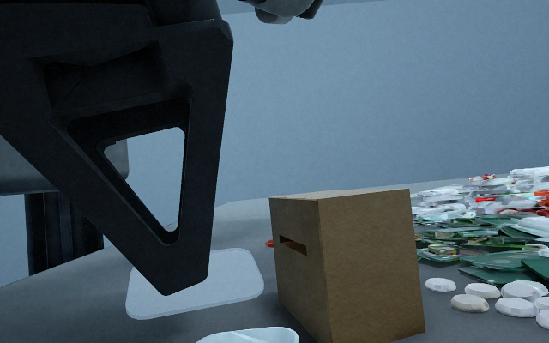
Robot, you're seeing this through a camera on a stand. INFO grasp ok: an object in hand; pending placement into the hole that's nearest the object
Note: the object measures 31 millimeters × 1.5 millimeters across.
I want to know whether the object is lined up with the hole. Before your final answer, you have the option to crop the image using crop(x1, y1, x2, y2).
crop(140, 83, 400, 343)
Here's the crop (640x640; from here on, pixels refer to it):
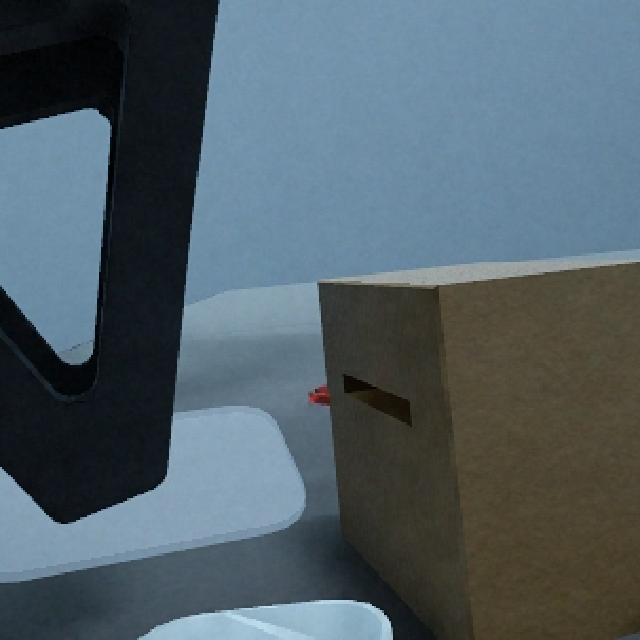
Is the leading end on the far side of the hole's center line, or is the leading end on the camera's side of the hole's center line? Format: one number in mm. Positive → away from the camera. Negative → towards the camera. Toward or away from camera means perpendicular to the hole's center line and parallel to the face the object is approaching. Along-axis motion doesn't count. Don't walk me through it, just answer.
-3.1
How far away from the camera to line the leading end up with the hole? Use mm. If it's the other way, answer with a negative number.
3.1
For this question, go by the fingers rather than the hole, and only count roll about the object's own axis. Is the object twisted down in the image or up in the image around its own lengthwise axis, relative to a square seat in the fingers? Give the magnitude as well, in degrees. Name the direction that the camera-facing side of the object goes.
down, 22°
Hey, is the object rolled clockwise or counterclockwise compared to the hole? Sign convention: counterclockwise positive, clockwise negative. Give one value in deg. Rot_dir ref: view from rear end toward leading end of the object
-23
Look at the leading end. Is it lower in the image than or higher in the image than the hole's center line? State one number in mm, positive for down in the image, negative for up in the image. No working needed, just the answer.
7.2
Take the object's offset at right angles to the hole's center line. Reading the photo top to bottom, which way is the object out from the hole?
Toward the bottom
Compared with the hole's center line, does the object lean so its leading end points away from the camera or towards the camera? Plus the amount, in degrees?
away, 1°
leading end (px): [289, 455]
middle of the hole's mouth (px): [373, 396]
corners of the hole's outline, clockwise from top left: [343, 373], [409, 401], [411, 426], [344, 393]
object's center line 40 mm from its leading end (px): [24, 498]
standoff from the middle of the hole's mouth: 16.9 mm
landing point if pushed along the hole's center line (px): [386, 438]
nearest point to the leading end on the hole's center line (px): [279, 411]
